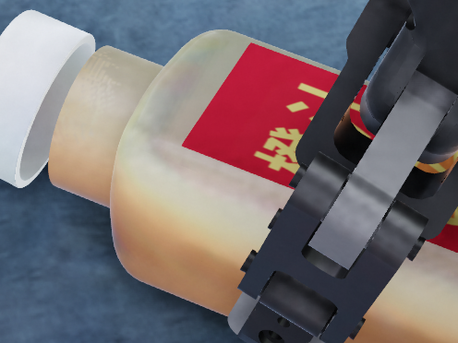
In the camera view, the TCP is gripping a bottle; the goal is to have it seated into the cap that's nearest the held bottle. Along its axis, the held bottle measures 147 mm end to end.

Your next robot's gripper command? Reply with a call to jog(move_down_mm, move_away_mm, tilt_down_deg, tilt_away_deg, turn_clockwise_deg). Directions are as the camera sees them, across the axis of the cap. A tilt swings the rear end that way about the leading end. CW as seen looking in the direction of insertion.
jog(1.7, -1.1, 4, 6, 0)
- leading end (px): (83, 116)
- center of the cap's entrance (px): (56, 111)
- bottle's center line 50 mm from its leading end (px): (279, 192)
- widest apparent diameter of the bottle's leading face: 150 px
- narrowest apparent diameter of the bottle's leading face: 45 px
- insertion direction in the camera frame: [-0.88, -0.42, 0.19]
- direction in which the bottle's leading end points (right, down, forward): [-0.89, -0.35, 0.29]
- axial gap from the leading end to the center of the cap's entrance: 6 mm
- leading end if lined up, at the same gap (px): (79, 122)
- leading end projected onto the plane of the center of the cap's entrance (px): (60, 105)
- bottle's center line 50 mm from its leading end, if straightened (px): (276, 208)
